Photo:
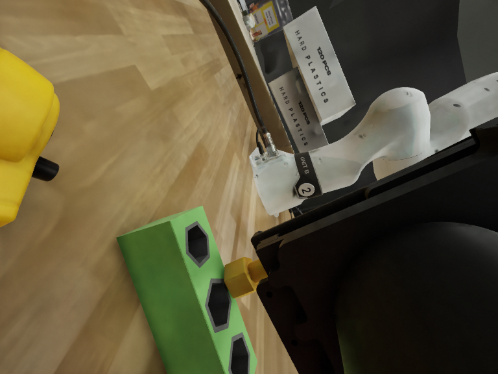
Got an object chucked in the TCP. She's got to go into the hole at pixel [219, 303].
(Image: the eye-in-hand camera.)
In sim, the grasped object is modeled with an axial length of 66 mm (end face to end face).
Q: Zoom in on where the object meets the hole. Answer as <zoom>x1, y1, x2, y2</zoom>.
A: <zoom>160, 200, 300, 340</zoom>
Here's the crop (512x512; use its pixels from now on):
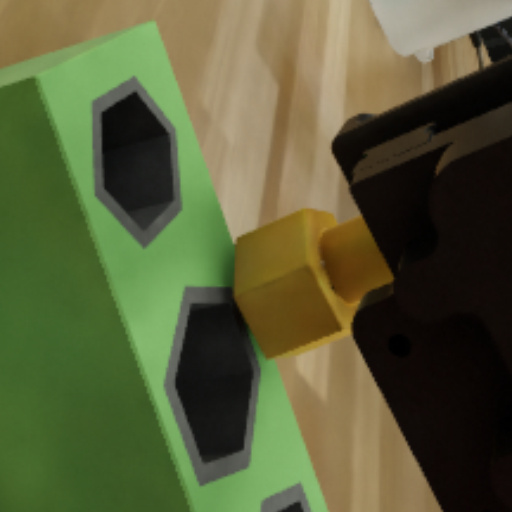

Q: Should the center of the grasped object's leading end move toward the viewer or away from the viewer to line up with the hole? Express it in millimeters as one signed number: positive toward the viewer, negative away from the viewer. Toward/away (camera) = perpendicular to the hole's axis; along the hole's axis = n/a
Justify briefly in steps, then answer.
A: Leading end at [266, 296], hole at [217, 376]
Gap along the axis ≈ 4.3 mm
Pushed straight in, it lands at [248, 300]
Its miss has a component of 39.8 px away from the viewer
Scale that way ≈ 2.29 px/mm
Offset = 39.8 / 2.29 = 17.4 mm
Answer: 17.4

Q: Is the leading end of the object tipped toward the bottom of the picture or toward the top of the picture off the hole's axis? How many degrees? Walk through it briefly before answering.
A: Leading end at [266, 296]
20 mm back along its center line: [345, 263]
If it were straight, that would be at [350, 279]
The difference has a component of 16.6 px toward the top of the picture
At about 5.07 px/mm, that's 16.6 / 5.07 = 3.3 mm
Its rear end leans asin(3.3 / 20) = 9° that way, so its leading end points toward the bottom of the picture
Answer: 9° down
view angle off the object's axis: 64°
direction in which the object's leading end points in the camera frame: [-0.86, 0.45, 0.23]
